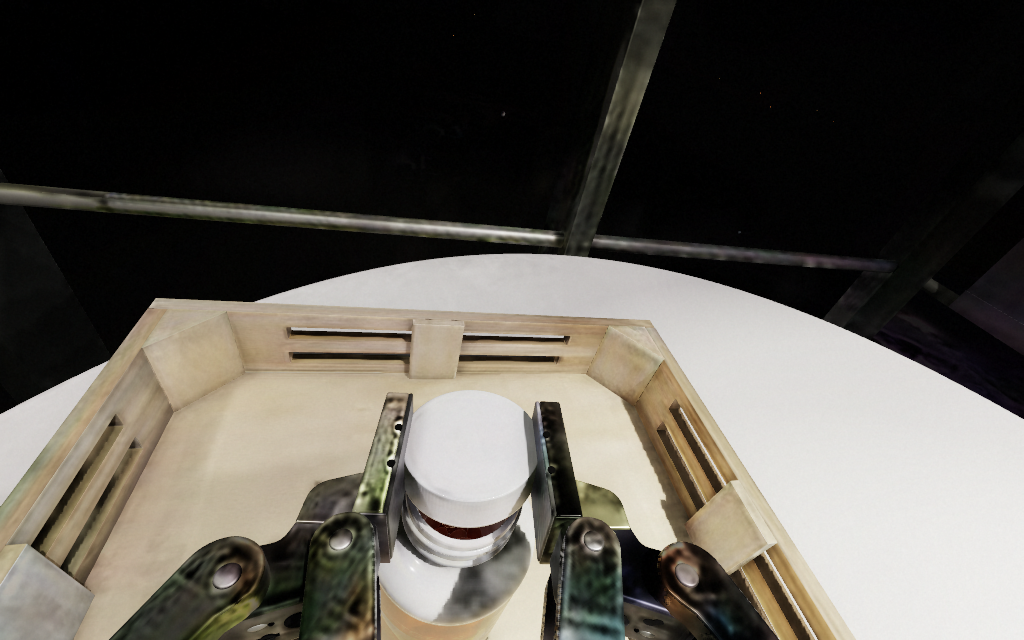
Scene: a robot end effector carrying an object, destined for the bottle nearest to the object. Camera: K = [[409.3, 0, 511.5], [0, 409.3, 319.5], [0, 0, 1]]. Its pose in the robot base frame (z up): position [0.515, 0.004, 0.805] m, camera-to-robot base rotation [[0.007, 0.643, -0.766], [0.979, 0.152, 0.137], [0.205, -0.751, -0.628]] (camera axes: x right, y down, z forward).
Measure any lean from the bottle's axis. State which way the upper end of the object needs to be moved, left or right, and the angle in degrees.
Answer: Right, 6 degrees
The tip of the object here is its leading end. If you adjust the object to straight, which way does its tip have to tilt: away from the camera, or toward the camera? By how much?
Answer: Away from the camera, 6 degrees
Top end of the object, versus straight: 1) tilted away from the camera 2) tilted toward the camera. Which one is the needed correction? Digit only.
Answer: 2
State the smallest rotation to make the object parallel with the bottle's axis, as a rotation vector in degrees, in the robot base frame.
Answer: [-5, 7, 0]
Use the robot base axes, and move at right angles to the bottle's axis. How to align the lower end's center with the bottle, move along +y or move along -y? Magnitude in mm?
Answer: 0 mm
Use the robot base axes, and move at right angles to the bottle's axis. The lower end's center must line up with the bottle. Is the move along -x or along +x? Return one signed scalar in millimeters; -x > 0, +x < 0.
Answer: -4
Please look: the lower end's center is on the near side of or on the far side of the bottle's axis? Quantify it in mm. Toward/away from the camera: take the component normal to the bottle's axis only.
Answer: Far side, 4 mm
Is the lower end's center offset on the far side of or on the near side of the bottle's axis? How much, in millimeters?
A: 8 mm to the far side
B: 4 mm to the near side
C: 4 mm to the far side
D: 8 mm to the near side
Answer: C
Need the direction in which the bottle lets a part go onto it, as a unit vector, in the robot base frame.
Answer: [0.00, 0.00, -1.00]
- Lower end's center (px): (470, 463)
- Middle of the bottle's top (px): (465, 484)
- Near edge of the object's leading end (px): (452, 526)
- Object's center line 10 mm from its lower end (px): (472, 441)
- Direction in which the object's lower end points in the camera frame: [-0.11, 0.83, 0.54]
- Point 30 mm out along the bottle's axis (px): (481, 425)
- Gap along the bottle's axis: 6 mm
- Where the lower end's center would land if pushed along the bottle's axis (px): (467, 473)
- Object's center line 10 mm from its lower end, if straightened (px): (475, 445)
